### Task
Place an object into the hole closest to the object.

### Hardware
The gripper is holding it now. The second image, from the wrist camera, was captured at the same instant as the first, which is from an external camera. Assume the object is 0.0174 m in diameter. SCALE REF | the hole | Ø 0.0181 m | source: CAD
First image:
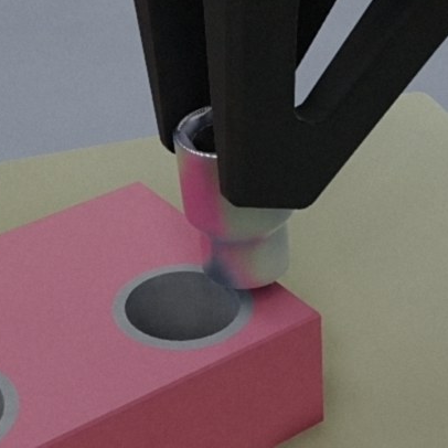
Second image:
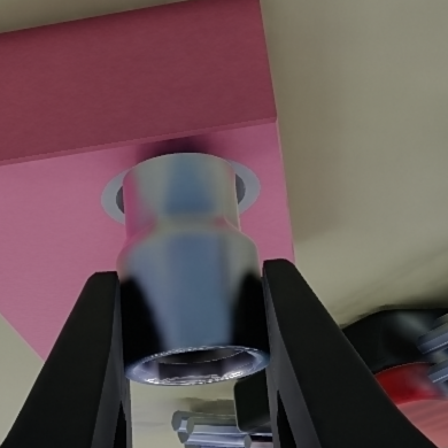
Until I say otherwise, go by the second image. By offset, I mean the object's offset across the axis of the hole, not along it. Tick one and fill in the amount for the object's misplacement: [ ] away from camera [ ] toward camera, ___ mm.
Toward camera, 11.9 mm

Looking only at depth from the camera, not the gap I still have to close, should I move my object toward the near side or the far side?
Toward the far side.

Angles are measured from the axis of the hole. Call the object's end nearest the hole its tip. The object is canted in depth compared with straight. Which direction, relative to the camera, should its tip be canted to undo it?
Away from the camera

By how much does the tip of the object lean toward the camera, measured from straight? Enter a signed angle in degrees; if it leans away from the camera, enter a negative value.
4°
